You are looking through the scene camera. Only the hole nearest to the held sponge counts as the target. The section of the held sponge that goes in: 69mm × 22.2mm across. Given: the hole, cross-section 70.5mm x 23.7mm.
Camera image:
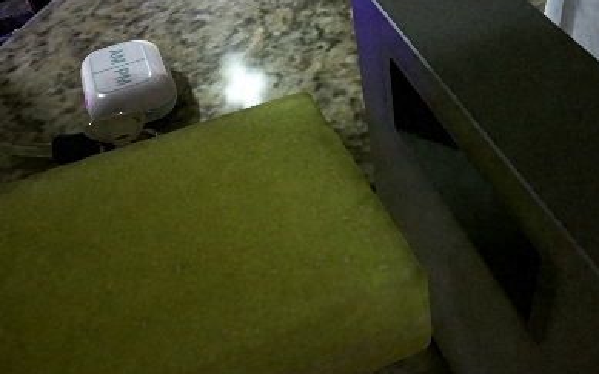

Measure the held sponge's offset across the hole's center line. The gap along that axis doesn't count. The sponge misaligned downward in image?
No
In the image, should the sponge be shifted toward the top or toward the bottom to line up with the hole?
Toward the bottom
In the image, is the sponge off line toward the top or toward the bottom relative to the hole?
Toward the top
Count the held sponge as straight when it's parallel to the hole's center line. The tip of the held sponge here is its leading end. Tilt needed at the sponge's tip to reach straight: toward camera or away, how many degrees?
Toward, 2°
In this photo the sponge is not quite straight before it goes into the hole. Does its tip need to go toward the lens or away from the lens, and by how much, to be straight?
Toward the lens, 2°
